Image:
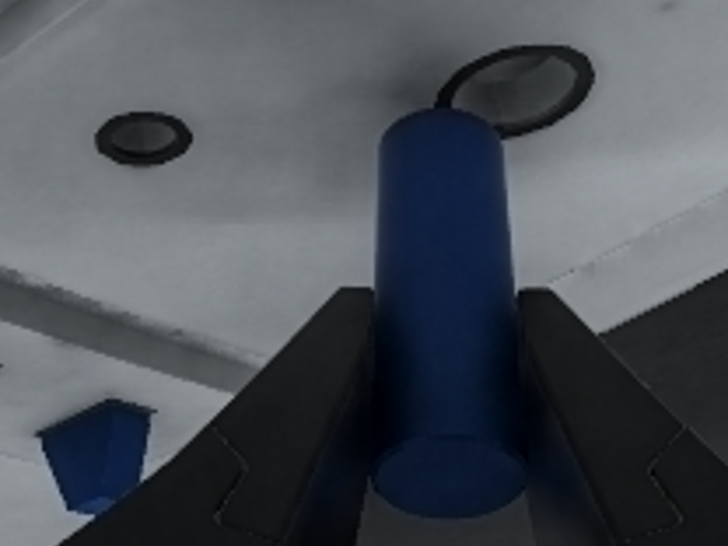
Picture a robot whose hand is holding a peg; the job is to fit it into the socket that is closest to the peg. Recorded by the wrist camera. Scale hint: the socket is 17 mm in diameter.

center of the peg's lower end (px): [440, 151]
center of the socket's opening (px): [515, 93]
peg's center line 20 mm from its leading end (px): [443, 267]
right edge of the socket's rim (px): [577, 77]
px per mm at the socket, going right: 7.5
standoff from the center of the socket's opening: 8 mm
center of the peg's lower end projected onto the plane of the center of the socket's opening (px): [428, 98]

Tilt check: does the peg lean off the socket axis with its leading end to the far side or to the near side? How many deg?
17.1 deg to the far side

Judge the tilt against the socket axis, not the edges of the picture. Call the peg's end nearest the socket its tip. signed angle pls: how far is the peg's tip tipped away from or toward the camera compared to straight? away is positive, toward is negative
+17.1°

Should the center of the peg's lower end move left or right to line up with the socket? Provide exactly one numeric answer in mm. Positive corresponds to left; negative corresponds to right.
-11

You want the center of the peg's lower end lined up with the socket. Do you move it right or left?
right

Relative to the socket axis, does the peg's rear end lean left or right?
left

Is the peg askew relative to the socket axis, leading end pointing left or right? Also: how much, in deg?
7.6 deg right

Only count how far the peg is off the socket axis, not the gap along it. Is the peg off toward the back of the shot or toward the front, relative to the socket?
Toward the front
